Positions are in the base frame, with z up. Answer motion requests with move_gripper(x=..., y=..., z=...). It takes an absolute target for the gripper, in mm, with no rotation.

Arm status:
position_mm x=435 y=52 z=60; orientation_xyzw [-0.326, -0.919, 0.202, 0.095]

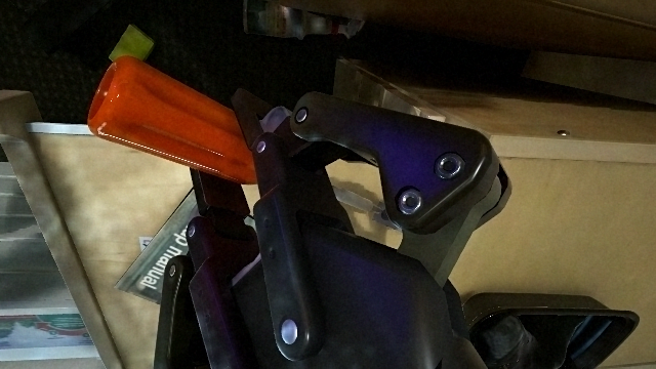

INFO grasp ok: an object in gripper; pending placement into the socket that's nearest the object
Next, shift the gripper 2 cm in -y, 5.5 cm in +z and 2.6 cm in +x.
move_gripper(x=461, y=32, z=115)
